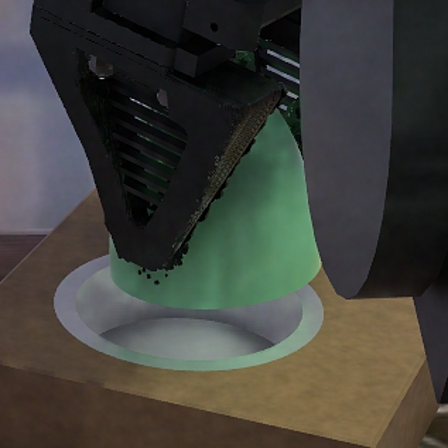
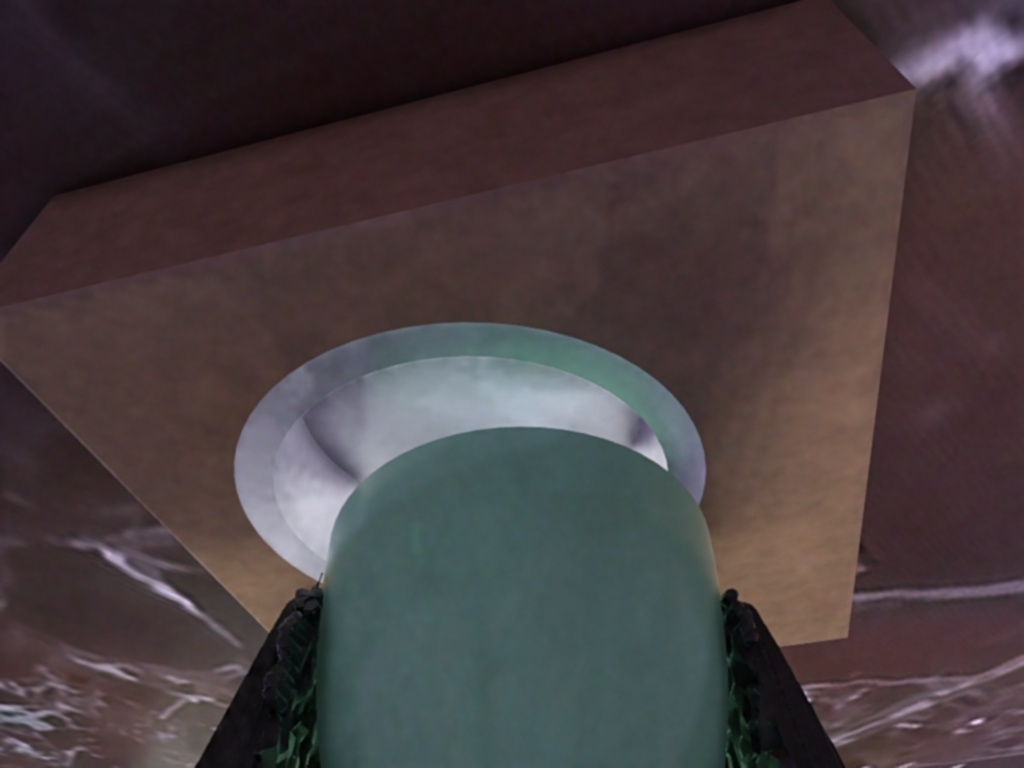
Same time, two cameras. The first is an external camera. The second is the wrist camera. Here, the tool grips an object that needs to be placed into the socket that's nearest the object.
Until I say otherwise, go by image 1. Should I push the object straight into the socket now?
No. Swing the object's back end 6.2° right and 2.4° toward the camera, pivoting on its leading end. Move the object 6.9 mm left and 4.6 mm toward the camera. Then push it straight in.
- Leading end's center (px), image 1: x=215, y=264
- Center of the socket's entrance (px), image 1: x=189, y=304
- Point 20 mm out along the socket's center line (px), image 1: x=192, y=242
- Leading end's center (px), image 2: x=519, y=567
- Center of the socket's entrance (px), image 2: x=473, y=500
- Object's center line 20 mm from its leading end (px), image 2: x=521, y=682
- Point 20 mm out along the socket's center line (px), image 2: x=471, y=608
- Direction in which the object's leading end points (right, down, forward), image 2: [0.00, -0.61, 0.79]
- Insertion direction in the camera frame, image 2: [-0.02, -0.70, 0.72]
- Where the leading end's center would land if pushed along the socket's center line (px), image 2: x=517, y=511
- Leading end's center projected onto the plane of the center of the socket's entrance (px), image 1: x=213, y=298
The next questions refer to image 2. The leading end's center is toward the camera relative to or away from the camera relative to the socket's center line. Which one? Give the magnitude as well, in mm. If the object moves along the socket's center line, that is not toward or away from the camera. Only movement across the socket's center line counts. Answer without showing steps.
Away, 3.4 mm
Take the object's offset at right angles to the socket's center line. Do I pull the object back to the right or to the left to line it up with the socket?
left
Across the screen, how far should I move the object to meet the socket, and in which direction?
7.6 mm to the left
